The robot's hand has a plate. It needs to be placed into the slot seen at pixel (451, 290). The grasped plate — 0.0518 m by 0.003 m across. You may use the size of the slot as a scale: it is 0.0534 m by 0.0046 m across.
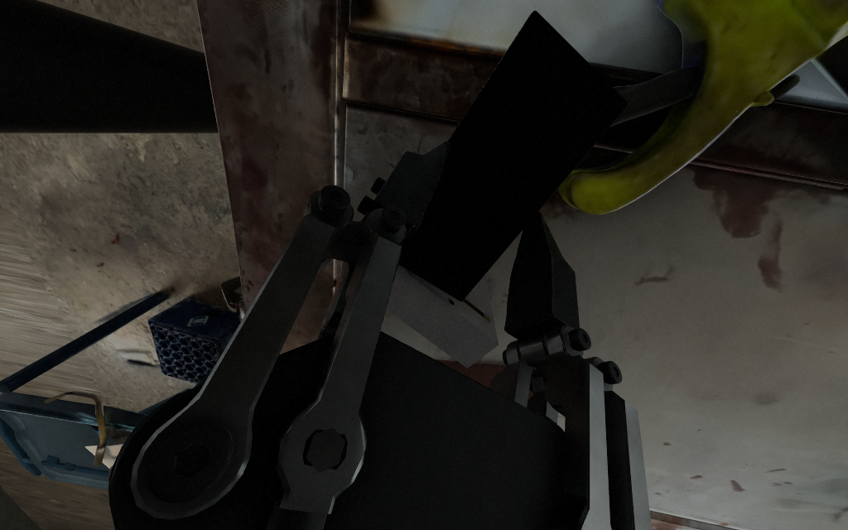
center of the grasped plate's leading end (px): (420,277)
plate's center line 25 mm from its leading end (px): (449,238)
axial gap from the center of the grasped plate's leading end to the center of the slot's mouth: 5.3 mm
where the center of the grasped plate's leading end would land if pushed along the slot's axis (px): (414,283)
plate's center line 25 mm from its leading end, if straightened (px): (453,242)
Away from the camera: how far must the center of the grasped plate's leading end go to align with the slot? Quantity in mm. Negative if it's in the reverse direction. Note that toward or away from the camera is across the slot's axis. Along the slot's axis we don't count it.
29.0
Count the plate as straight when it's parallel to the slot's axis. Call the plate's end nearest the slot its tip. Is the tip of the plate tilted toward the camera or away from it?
toward
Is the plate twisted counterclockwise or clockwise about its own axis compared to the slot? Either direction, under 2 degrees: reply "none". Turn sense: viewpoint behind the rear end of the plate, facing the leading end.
counterclockwise
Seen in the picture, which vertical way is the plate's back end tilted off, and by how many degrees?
Up, 7°
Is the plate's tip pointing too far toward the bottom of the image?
Yes
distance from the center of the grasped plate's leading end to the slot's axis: 33.7 mm
